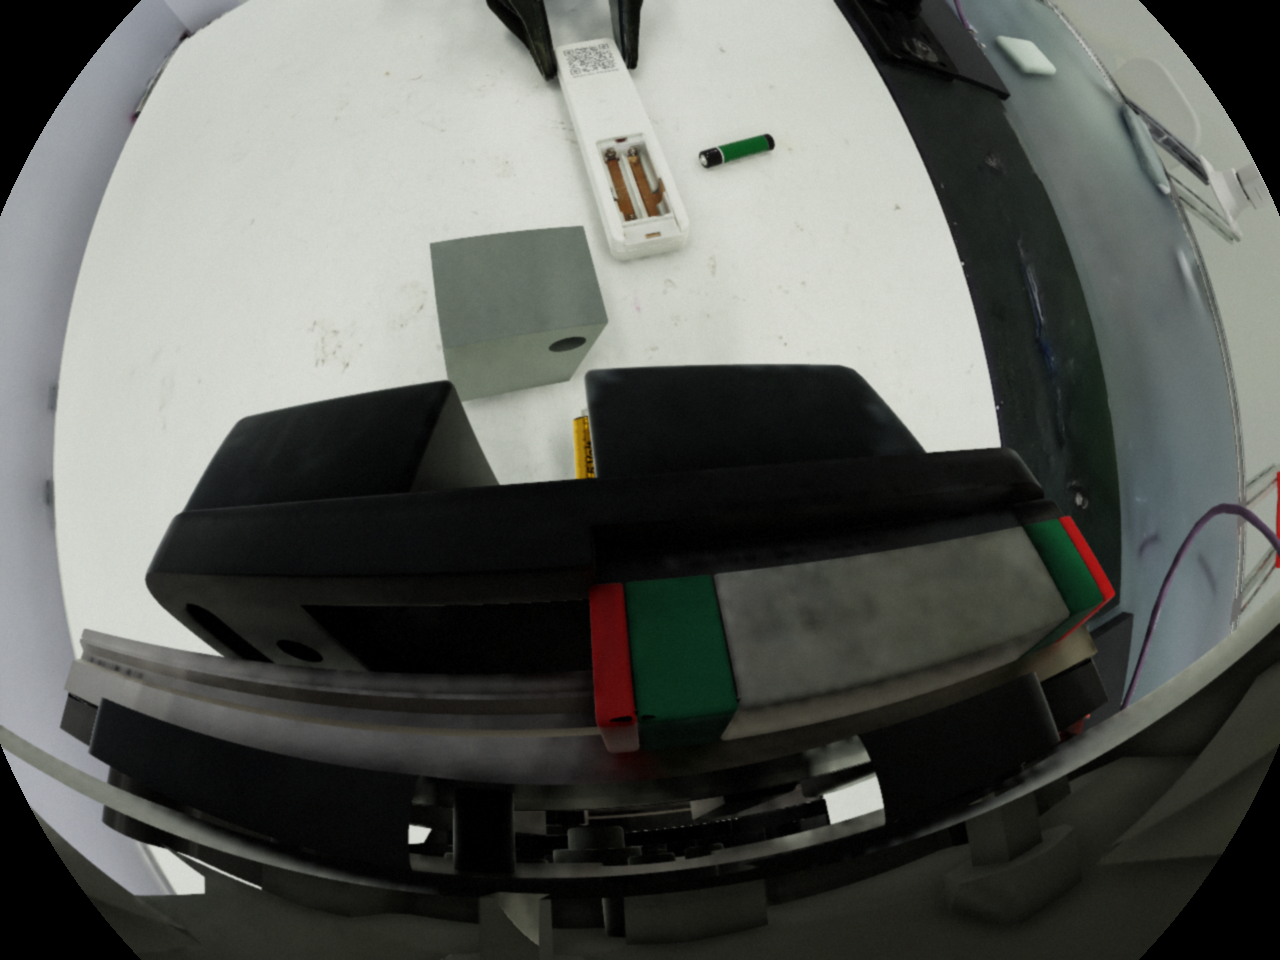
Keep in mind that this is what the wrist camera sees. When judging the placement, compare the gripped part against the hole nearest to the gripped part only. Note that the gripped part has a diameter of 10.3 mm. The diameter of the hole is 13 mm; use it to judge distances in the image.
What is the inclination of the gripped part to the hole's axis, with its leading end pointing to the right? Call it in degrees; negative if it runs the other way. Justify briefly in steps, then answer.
Leading end at (587,419)
10 mm back along its center line: (589,448)
If it were straight, that would be at (594,448)
The difference has a component of 5.5 px to the left
At about 3.03 px/mm, that's 5.5 / 3.03 = 1.8 mm
Its tail end leans asin(1.8 / 10) = 10° that way, so its leading end points to the right
=> +10
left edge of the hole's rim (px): (548,349)
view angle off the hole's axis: 71°
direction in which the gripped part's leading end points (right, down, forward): [-0.07, -0.99, 0.11]
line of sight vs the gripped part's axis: 76°
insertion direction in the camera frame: [-0.25, -0.97, 0.02]
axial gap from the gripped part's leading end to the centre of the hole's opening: 26.3 mm
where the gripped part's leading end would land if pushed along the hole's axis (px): (569,346)
